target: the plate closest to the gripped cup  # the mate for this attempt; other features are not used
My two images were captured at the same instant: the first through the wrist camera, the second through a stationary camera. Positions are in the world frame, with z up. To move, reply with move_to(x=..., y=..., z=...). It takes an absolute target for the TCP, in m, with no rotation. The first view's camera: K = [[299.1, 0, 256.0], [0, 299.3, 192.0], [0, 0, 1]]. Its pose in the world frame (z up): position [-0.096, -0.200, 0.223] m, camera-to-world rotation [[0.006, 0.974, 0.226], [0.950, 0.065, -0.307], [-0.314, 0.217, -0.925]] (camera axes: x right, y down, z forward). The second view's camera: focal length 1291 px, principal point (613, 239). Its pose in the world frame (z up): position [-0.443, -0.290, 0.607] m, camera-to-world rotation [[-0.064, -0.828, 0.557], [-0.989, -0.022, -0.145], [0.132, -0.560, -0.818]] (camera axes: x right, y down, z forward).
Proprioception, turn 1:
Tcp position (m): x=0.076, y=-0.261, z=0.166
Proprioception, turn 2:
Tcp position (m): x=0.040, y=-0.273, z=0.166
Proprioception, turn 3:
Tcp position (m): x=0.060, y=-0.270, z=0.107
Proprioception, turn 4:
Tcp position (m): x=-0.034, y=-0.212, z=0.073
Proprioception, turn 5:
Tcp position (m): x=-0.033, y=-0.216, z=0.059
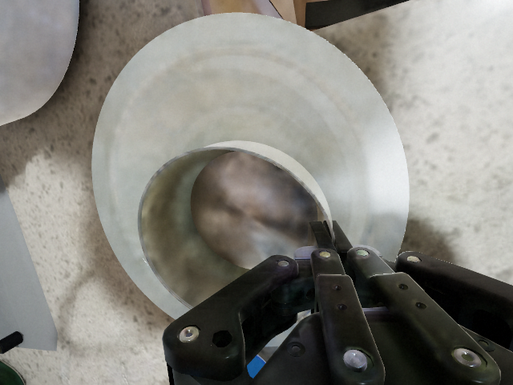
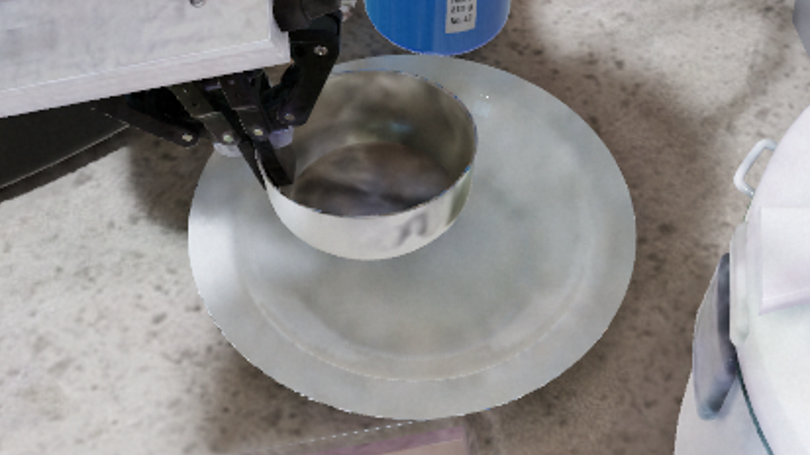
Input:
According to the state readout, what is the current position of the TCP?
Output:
x=-0.033, y=-0.216, z=0.059
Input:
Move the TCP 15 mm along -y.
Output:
move_to(x=-0.033, y=-0.231, z=0.059)
